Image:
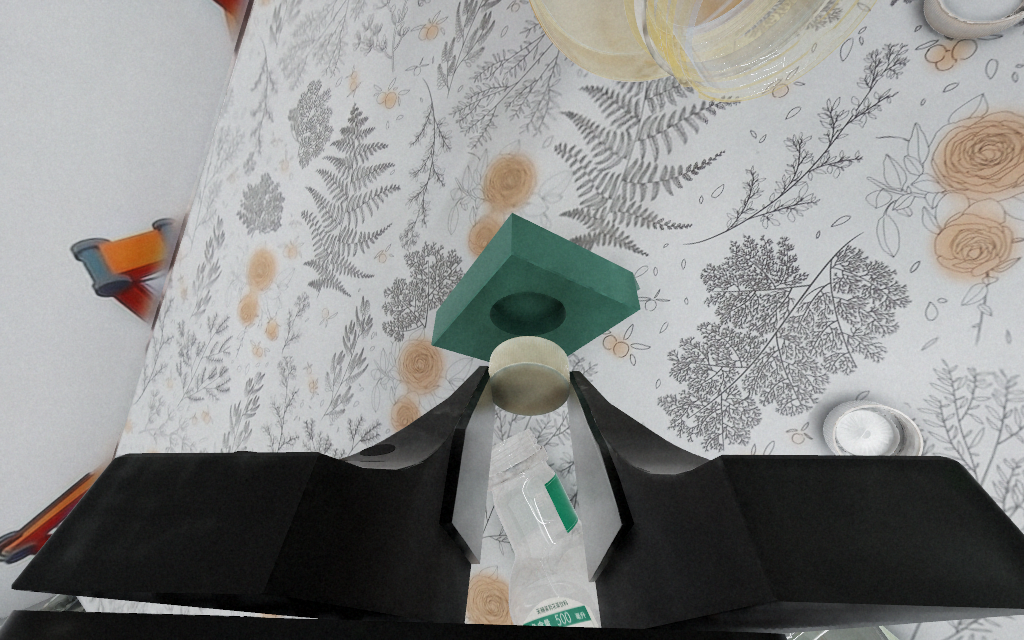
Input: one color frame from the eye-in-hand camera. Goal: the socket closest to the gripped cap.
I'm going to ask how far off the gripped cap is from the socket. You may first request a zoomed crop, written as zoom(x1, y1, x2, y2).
zoom(450, 260, 630, 440)
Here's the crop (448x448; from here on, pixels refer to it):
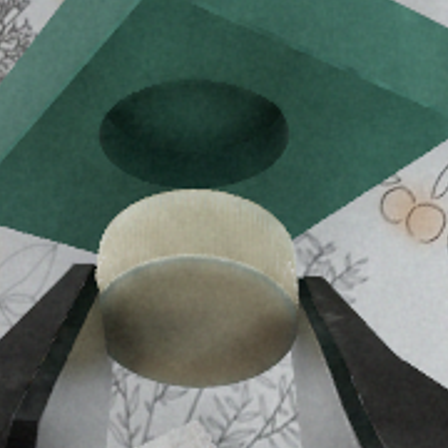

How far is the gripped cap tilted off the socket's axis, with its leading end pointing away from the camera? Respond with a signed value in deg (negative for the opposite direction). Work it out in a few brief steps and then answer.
If it were straight, the gripped cap would be seen about 63° from end-on
It's seen about 47° from end-on
Its tail end leans 63 - 47 = 16° toward the camera, so its leading end points away from the camera
=> 16

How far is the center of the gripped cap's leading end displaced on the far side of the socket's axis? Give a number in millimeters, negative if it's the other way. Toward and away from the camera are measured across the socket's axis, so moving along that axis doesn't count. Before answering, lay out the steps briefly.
Leading end at (196, 260), socket at (193, 139)
Gap along the axis ≈ 20.1 mm
Pushed straight in, it lands at (195, 153)
Its miss has a component of 14.1 px away from the camera
Scale that way ≈ 3.4 px/mm
Offset = 14.1 / 3.4 = 4.1 mm
=> 4.1

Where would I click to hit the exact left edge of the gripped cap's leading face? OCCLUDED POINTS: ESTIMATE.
(99, 258)

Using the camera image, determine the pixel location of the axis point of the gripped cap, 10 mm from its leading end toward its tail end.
(195, 310)

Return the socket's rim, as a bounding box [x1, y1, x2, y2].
[99, 80, 288, 188]

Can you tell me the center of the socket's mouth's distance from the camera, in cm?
15.3 cm

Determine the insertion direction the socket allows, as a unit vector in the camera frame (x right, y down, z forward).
[0.02, -0.83, 0.56]

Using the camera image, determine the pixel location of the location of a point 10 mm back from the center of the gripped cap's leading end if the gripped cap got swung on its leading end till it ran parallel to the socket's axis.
(196, 320)

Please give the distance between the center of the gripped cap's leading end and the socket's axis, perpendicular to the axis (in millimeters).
4.2
